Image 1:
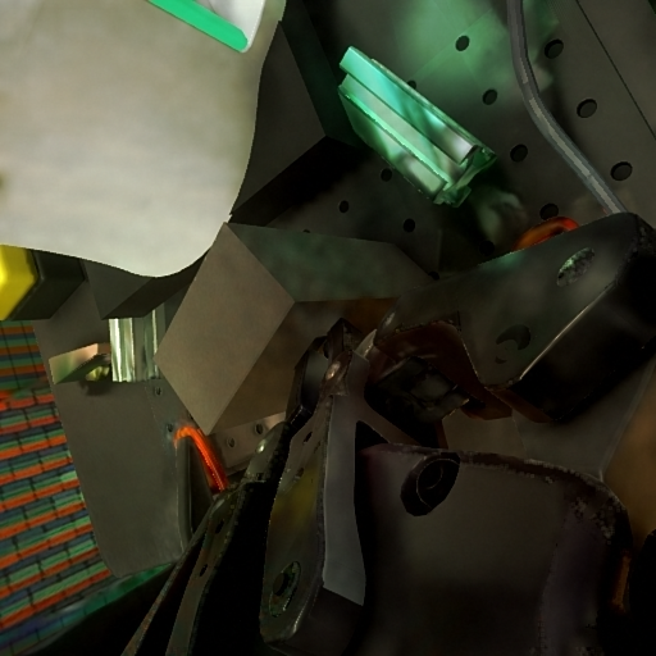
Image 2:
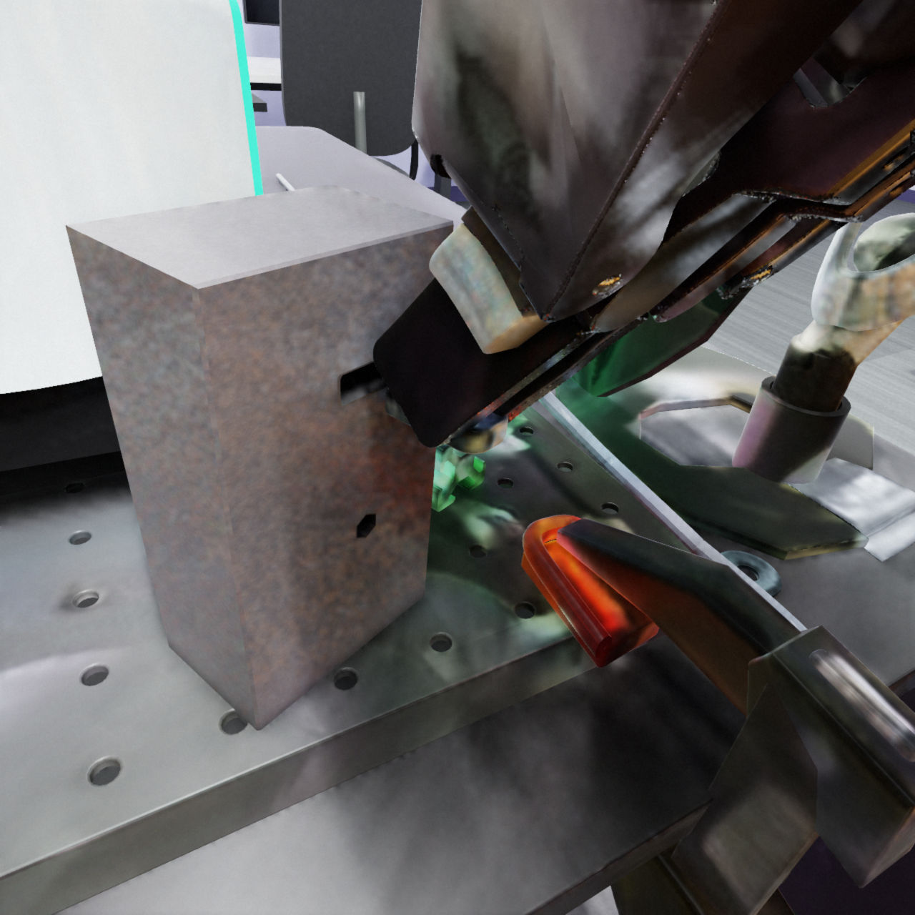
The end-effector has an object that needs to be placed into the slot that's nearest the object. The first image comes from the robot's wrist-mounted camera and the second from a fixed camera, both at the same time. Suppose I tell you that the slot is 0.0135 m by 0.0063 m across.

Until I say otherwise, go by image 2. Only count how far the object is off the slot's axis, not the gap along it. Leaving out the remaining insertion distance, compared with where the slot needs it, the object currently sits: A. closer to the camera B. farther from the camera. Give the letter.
B
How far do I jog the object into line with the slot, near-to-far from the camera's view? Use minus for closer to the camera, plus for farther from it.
-8.9 mm
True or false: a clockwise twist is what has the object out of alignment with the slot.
True
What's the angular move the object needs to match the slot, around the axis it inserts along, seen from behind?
3 degrees counterclockwise
